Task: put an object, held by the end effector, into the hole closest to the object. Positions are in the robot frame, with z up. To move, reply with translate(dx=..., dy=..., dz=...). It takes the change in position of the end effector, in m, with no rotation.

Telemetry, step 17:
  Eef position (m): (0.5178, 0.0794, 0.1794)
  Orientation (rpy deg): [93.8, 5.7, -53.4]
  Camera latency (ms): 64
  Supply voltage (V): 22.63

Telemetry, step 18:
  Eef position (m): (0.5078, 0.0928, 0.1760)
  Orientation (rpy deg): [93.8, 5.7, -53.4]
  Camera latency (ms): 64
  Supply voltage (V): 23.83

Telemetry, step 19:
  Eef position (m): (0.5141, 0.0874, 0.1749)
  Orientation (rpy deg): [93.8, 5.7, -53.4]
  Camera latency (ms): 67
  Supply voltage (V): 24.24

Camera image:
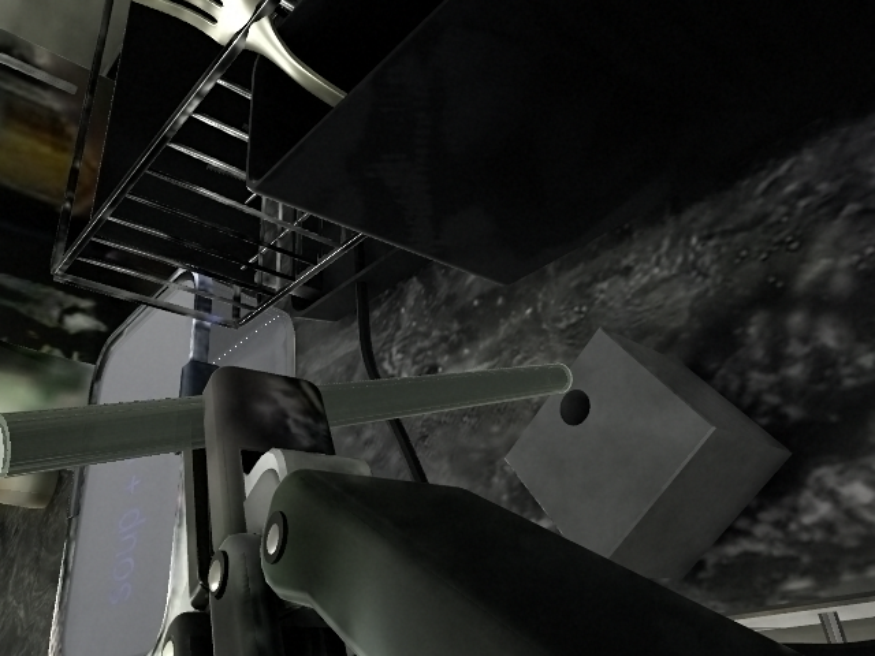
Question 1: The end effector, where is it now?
(0.5141, 0.0874, 0.1749)

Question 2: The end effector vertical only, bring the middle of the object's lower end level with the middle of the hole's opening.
translate(dx=0.0000, dy=0.0000, dz=-0.0106)

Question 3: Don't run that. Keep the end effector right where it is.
translate(dx=0.0000, dy=0.0000, dz=0.0000)
